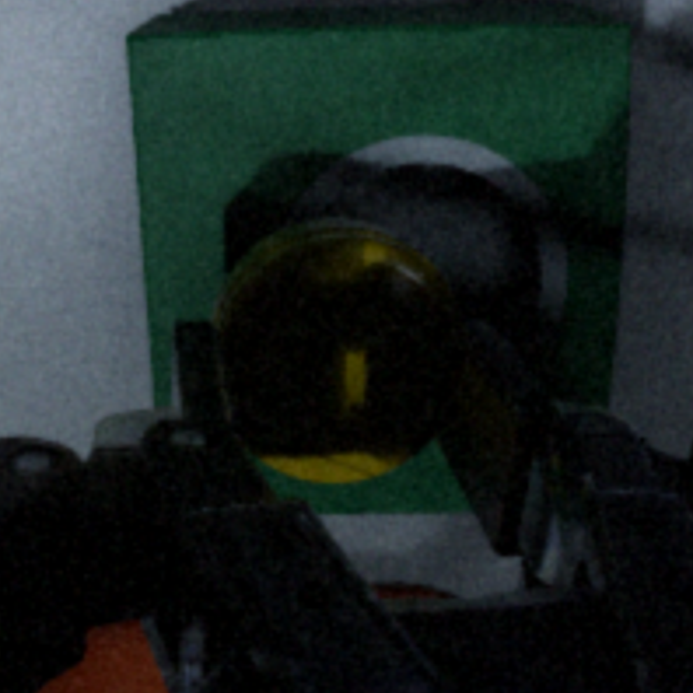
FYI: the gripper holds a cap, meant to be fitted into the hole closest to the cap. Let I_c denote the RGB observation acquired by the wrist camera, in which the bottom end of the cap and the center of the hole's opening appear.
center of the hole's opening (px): (421, 282)
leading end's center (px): (330, 337)
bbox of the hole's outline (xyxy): [299, 162, 541, 394]
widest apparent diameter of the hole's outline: 244 px
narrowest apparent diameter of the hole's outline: 229 px
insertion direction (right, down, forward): [0.17, -0.32, 0.93]
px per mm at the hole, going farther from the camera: 5.6
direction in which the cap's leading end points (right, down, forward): [0.03, -0.23, 0.97]
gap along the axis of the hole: 8 mm
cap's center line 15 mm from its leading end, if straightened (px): (329, 375)
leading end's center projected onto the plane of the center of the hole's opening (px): (330, 319)
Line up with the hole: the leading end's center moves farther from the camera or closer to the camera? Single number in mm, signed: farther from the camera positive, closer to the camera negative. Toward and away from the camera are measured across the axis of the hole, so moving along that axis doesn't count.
-5
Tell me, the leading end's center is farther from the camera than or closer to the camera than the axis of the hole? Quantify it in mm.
farther, 5 mm
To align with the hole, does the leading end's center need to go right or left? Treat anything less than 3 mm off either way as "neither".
right
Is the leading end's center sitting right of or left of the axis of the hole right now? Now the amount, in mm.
left, 16 mm
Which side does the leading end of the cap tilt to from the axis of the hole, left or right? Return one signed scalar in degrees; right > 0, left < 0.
-9
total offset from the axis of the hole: 17 mm
